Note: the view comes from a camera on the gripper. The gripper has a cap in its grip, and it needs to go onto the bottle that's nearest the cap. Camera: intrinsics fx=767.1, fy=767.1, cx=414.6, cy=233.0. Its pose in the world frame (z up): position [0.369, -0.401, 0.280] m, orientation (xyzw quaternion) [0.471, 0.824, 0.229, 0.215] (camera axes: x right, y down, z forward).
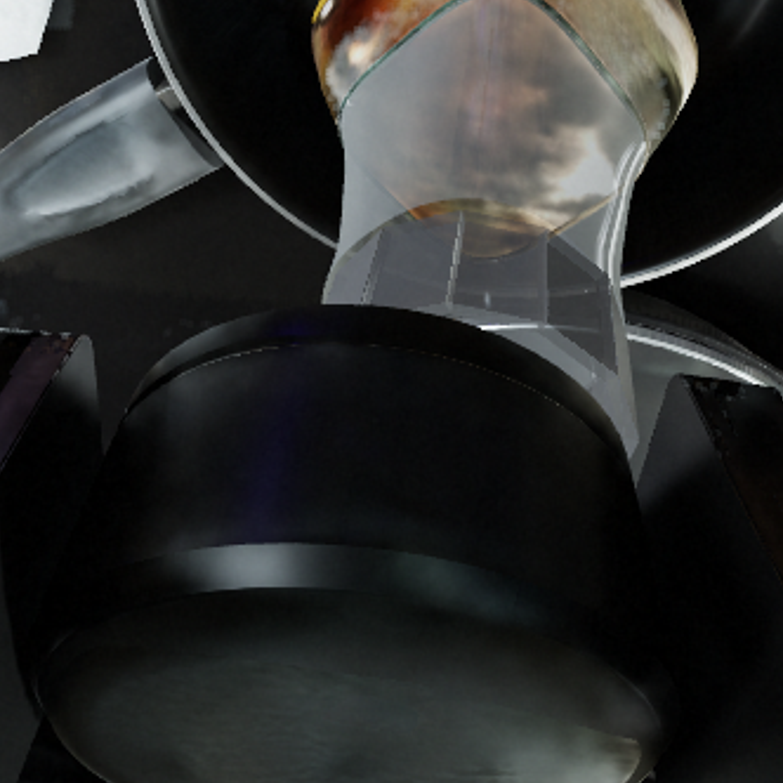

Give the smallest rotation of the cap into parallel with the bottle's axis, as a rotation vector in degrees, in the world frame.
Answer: [5, 3, 0]
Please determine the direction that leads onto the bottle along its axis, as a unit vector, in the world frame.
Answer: [0.00, 0.00, -1.00]
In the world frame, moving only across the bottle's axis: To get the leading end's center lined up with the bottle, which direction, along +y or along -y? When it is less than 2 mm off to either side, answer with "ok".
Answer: +y
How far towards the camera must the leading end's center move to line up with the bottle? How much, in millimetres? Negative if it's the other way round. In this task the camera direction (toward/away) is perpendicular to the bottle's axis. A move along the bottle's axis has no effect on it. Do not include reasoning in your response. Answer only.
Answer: -9.8
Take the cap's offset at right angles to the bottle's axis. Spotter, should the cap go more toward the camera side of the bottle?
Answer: No
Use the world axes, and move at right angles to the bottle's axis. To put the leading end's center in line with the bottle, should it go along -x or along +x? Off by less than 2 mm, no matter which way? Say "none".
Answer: +x
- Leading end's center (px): (380, 475)
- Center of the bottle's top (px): (461, 433)
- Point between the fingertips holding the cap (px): (378, 456)
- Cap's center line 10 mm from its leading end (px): (370, 596)
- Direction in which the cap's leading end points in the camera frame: [0.03, -0.58, 0.81]
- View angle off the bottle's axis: 50.4°
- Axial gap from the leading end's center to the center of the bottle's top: 13.8 mm
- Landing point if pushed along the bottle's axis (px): (405, 353)
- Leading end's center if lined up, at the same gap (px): (446, 558)
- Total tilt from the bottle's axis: 6.3°
